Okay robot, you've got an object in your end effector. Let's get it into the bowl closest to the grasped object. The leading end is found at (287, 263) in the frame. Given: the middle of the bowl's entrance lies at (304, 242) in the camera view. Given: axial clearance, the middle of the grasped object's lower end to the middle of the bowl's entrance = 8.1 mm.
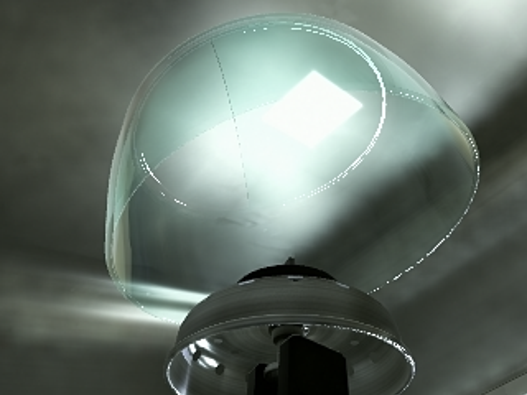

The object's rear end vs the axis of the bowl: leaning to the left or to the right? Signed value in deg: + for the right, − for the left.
-13
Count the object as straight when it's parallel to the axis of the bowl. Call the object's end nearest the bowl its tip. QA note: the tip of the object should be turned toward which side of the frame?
Left
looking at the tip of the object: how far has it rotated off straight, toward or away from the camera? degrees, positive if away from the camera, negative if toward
+10°
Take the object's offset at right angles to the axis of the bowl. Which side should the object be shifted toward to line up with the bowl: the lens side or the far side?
the far side
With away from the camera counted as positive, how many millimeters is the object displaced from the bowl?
-3 mm
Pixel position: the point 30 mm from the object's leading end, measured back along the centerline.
(288, 333)
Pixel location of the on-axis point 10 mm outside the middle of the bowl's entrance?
(311, 263)
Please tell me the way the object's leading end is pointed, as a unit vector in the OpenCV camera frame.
[-0.04, -0.82, 0.57]
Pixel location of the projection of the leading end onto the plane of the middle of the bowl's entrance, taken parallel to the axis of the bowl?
(281, 246)
